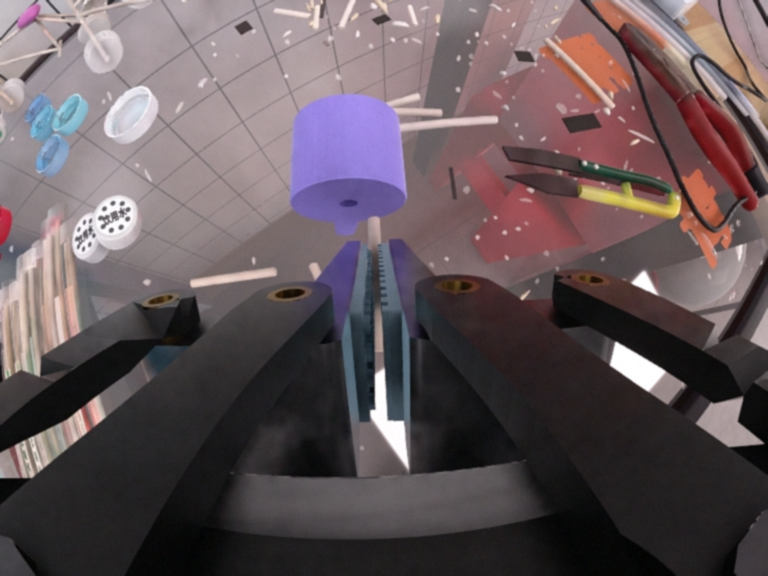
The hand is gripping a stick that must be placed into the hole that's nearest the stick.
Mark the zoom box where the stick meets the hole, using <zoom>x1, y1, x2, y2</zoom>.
<zoom>320, 160, 470, 310</zoom>
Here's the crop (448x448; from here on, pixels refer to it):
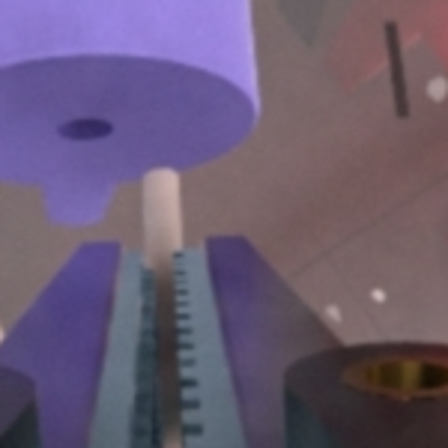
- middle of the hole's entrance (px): [85, 129]
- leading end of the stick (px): [160, 172]
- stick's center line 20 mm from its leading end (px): [168, 339]
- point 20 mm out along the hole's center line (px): [91, 288]
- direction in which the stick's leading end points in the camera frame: [-0.05, -0.99, 0.16]

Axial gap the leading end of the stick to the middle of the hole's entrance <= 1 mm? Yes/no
no
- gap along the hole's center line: 7.3 mm
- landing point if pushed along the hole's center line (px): [157, 115]

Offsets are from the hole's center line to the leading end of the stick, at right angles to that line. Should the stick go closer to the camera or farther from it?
Farther

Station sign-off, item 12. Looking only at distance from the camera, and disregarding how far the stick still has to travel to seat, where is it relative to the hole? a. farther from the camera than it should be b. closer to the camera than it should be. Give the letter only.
b

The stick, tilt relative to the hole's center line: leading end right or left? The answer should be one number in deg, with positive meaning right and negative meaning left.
0.9
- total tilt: 1.4°
